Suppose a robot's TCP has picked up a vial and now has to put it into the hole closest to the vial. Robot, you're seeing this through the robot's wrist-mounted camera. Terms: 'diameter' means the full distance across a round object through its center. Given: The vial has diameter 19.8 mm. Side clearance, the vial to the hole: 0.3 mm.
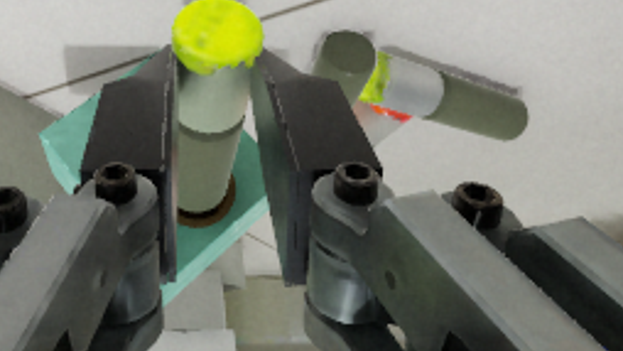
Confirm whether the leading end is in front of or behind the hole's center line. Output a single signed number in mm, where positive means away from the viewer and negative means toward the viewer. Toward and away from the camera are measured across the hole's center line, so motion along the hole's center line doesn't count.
+0.3
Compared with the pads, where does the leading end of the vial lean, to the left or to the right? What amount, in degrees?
4° left
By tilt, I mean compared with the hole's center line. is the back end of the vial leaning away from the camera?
yes
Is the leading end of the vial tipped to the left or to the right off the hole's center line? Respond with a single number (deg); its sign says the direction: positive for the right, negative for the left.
+1
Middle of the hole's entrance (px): [195, 187]
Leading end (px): [195, 183]
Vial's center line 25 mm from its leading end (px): [200, 146]
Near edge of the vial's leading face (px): [188, 213]
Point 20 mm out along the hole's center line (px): [200, 163]
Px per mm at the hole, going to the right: 3.2
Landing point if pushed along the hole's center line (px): [194, 185]
